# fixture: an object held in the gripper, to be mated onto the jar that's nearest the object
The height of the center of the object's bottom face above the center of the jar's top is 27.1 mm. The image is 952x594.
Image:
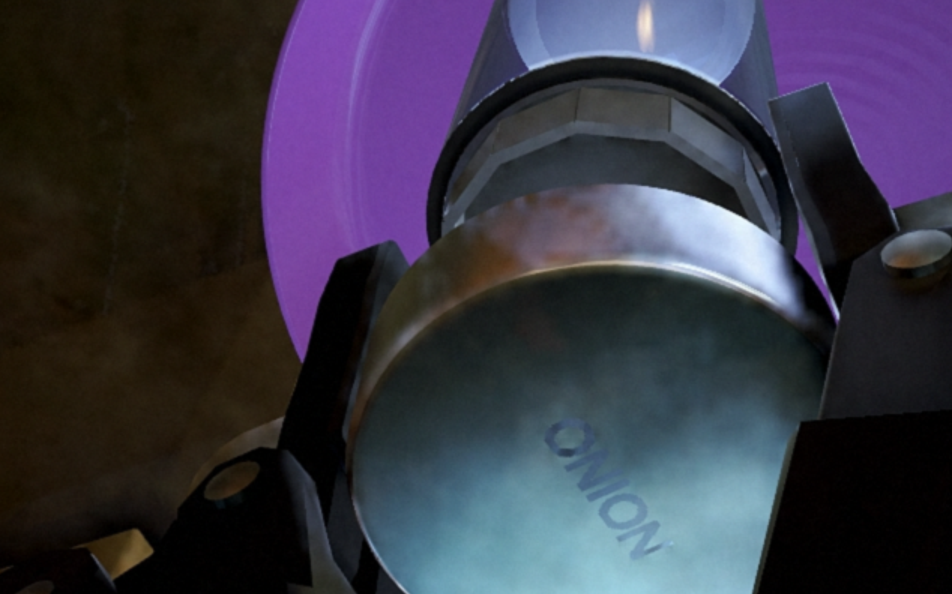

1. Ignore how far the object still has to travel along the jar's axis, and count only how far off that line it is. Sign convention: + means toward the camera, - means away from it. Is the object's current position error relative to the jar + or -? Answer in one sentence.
The error is +.

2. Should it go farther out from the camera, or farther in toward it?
Farther out from the camera, 4 mm.

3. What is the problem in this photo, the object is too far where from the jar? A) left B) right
B

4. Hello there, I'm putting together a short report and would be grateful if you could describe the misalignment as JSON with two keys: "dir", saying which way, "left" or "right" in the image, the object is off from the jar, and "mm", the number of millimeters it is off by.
{"dir": "right", "mm": 1}

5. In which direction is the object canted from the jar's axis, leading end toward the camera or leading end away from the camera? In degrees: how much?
0.9° away

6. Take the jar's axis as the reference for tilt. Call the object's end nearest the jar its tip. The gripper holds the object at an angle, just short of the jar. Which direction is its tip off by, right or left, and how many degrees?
Left, 4.0 degrees

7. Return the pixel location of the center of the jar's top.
(605, 276)

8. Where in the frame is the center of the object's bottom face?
(603, 396)

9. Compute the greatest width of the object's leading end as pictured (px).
481

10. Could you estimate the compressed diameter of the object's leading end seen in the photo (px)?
392

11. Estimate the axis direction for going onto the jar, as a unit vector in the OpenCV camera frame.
[0.09, -0.50, 0.86]

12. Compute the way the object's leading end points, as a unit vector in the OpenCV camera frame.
[0.02, -0.49, 0.87]

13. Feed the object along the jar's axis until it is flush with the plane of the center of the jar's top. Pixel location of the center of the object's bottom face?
(616, 248)

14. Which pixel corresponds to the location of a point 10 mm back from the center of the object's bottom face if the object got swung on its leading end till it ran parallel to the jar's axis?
(597, 467)
